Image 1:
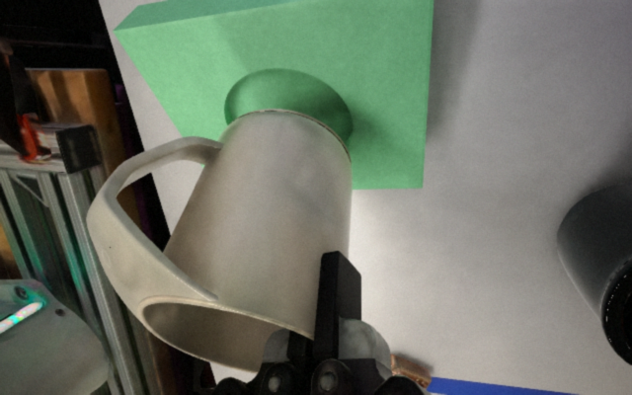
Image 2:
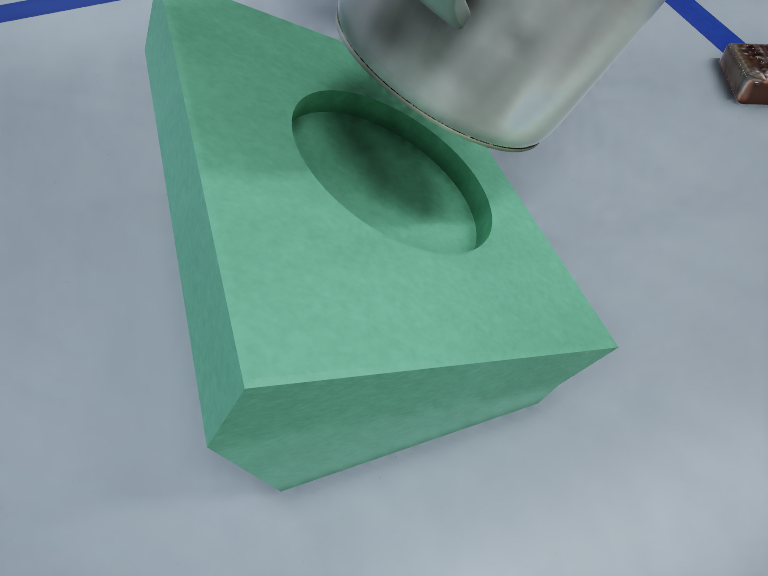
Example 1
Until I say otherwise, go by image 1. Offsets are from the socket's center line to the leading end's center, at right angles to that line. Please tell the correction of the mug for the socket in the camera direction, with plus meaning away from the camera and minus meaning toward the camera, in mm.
+3.7 mm
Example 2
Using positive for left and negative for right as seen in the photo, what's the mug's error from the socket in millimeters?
-4.1 mm
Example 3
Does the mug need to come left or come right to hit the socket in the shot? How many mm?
Left, 4.1 mm
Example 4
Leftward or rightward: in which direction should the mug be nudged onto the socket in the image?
Leftward
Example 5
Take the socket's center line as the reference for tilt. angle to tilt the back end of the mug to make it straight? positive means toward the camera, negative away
-2.2°
